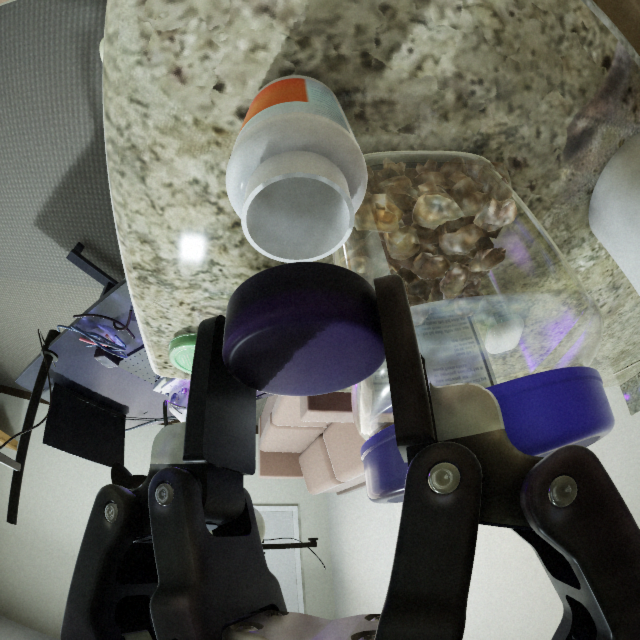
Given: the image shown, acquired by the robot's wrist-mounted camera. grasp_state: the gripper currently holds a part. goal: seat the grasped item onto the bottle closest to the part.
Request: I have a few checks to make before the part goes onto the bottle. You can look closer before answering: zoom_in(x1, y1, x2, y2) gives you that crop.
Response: zoom_in(200, 120, 490, 410)
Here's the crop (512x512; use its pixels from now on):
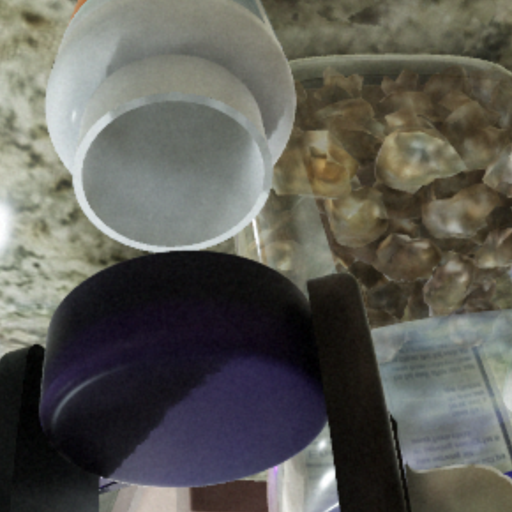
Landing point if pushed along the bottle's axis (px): (177, 223)
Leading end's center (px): (182, 345)
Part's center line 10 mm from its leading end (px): (186, 403)
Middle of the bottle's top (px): (173, 180)
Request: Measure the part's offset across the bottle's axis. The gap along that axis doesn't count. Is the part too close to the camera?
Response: No.
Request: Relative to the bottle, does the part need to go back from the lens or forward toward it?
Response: Forward toward the lens, 10 mm.
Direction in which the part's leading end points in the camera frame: [-0.09, -0.81, 0.59]
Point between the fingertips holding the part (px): (184, 343)
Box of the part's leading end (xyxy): [47, 247, 314, 413]
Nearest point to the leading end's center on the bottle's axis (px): (176, 303)
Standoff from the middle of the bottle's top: 28 mm
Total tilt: 2°
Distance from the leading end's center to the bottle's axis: 10 mm
